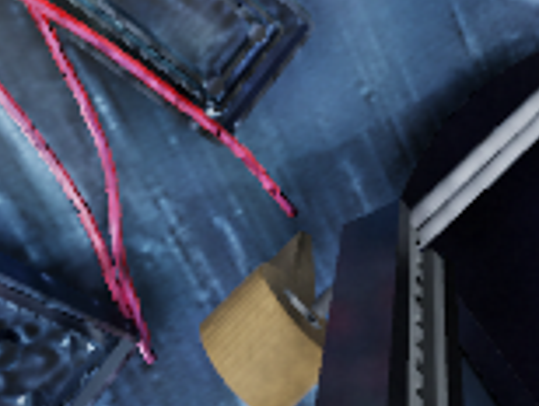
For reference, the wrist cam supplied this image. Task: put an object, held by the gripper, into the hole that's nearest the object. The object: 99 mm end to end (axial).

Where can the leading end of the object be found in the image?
x=323, y=317
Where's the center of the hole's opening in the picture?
x=302, y=309
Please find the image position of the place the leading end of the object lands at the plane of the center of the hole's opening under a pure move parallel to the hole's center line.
x=317, y=322
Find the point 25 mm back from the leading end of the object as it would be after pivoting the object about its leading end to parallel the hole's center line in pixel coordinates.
x=422, y=218
